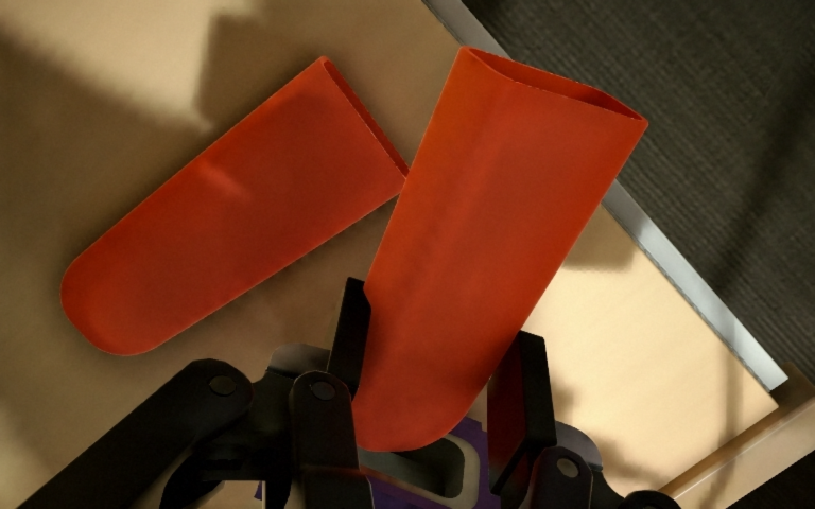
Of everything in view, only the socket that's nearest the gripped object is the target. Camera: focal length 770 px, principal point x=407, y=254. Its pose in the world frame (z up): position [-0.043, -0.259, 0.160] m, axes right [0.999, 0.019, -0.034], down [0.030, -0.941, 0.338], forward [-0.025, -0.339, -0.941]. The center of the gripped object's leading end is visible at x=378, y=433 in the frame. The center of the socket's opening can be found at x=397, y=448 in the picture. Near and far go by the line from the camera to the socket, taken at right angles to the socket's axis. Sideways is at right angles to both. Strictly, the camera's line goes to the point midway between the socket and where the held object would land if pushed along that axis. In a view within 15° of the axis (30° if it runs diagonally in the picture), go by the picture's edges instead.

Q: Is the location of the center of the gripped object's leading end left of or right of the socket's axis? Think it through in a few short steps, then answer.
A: Leading end at x=378, y=433, socket at x=397, y=448
Gap along the axis ≈ 1.4 mm
Pushed straight in, it lands at x=377, y=436
Its miss has a component of 23.7 px left
Scale that way ≈ 3.72 px/mm
Offset = 23.7 / 3.72 = 6.4 mm
=> left
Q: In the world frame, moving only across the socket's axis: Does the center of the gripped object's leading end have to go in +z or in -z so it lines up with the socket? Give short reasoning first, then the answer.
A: Move right ≈ 6.4 mm, along [0.87, -0.43, 0.24]
Move away from the camera ≈ 0.6 mm, along [0.31, 0.11, -0.94]
z: 6.4 × 0.24 + 0.6 × -0.94 = 1.0 mm
=> +z
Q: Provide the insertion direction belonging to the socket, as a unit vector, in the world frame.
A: [-0.38, -0.90, -0.23]
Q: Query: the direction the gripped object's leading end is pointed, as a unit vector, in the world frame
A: [-0.37, -0.92, -0.11]
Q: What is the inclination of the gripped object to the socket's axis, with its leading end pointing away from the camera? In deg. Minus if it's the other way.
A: -7
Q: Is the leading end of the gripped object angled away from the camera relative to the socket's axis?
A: no
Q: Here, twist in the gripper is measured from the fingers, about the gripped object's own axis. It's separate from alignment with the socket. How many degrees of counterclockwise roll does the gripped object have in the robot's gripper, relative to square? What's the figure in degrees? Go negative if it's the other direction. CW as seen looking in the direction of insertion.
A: 27
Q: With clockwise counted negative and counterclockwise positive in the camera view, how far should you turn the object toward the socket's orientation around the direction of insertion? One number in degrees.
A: -30°
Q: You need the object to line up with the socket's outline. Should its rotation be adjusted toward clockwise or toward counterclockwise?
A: It should be adjusted toward clockwise.
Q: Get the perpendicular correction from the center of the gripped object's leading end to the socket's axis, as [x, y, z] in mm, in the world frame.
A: [5.7, -2.7, 1.0]
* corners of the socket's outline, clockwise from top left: x=338, y=395, x=465, y=446, x=461, y=504, x=322, y=449
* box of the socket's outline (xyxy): [322, 395, 465, 504]
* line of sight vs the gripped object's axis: 52°
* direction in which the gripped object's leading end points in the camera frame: [-0.39, 0.82, 0.42]
